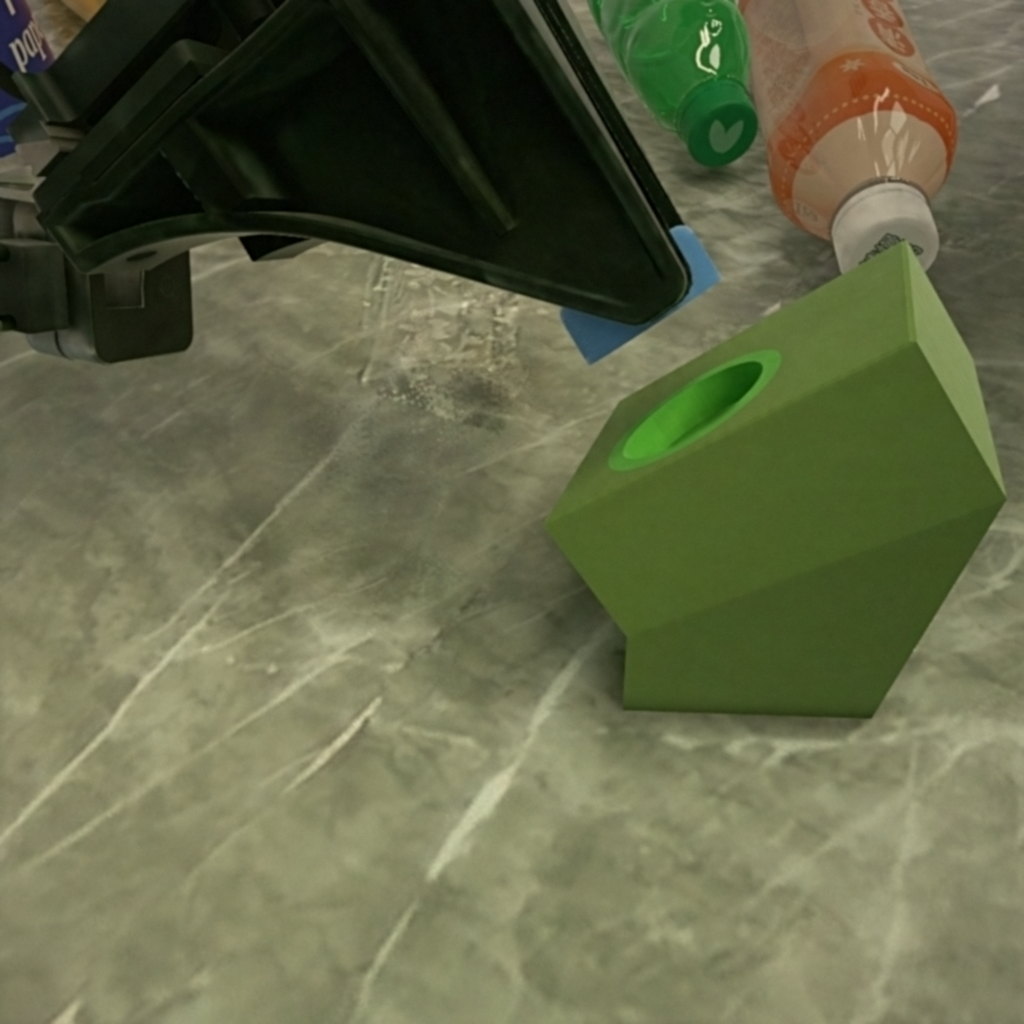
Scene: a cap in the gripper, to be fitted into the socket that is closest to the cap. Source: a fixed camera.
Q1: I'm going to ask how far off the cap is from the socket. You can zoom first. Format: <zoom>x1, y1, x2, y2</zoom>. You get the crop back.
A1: <zoom>490, 180, 820, 510</zoom>
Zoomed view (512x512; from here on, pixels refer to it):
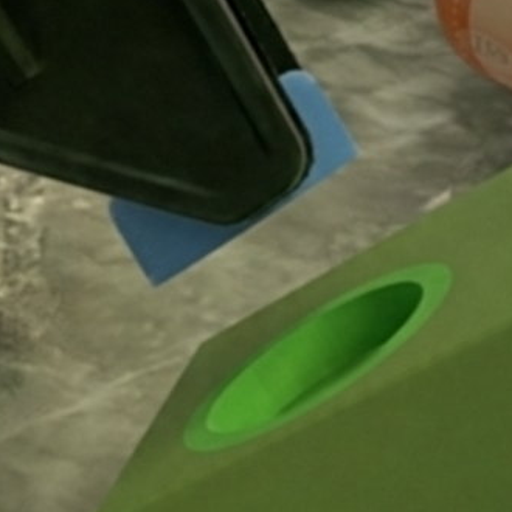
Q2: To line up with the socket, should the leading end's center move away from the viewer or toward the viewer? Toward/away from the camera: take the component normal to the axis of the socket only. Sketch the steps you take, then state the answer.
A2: Leading end at (254, 221), socket at (311, 356)
Gap along the axis ≈ 18.7 mm
Pushed straight in, it lands at (326, 331)
Its miss has a component of 12.5 px away from the viewer
Scale that way ≈ 1.82 px/mm
Offset = 12.5 / 1.82 = 6.9 mm
Answer: Toward
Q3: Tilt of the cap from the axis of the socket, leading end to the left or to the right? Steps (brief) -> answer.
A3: Leading end at (254, 221)
10 mm back along its center line: (215, 159)
If it were straight, that would be at (214, 161)
The difference has a component of 2.2 px to the right
At about 7.55 px/mm, that's 2.2 / 7.55 = 0.3 mm
Its tail end leans asin(0.3 / 10) = 2° that way, so its leading end points to the left
Answer: Left
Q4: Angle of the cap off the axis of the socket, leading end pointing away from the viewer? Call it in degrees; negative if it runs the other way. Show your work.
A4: Leading end at (254, 221)
10 mm back along its center line: (215, 159)
If it were straight, that would be at (214, 161)
The difference has a component of 1.0 px away from the viewer
At about 0.74 px/mm, that's 1.0 / 0.74 = 1.4 mm
Its tail end leans asin(1.4 / 10) = 8° that way, so its leading end points toward the viewer
Answer: -8
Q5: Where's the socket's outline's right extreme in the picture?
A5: (420, 284)
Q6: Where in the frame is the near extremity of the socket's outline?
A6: (329, 386)
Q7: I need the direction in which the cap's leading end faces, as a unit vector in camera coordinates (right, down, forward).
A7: [0.55, 0.83, 0.12]
